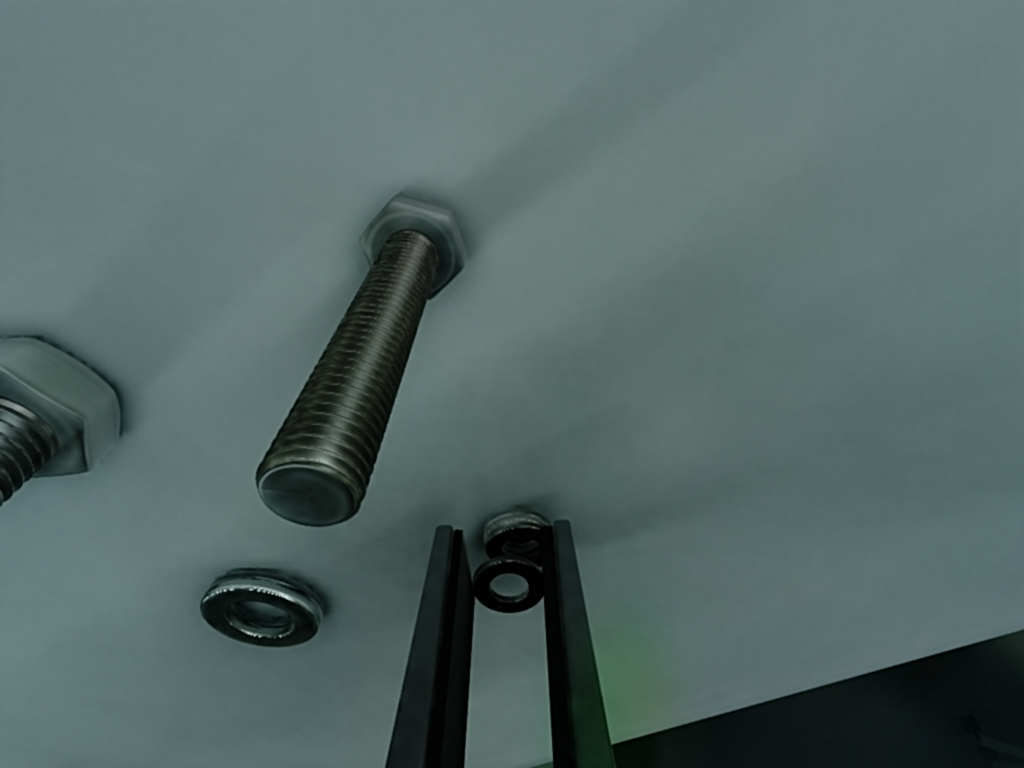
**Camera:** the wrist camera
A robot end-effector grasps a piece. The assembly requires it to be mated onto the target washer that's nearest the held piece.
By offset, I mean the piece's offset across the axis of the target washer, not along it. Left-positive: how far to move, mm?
-3.2 mm
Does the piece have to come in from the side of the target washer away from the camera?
Yes
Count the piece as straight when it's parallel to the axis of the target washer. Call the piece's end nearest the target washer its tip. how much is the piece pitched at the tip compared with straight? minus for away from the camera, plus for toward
-10°
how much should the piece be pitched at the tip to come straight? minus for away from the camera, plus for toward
+10°
